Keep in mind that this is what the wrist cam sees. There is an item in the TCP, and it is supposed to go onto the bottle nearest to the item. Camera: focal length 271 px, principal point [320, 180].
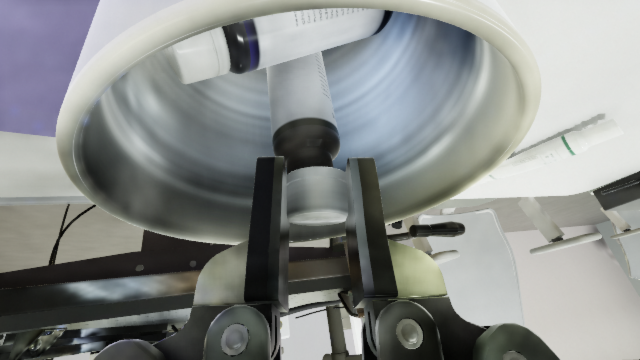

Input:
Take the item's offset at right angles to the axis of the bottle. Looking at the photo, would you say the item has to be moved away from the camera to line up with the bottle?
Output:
Yes

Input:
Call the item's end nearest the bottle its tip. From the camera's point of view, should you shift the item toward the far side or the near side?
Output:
The far side

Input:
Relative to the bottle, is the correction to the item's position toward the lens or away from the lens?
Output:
Away from the lens

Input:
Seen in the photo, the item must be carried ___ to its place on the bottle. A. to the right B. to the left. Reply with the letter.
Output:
B

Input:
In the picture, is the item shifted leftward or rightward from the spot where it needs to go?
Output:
It's shifted rightward.

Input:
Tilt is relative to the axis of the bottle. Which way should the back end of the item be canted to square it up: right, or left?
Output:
It should be canted right.

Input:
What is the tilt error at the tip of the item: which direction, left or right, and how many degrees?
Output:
Right, 6.7°

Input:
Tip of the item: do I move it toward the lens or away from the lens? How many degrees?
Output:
Away from the lens, 5.0°

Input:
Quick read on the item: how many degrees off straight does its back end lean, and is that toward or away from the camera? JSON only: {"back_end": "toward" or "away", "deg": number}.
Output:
{"back_end": "away", "deg": 5.0}
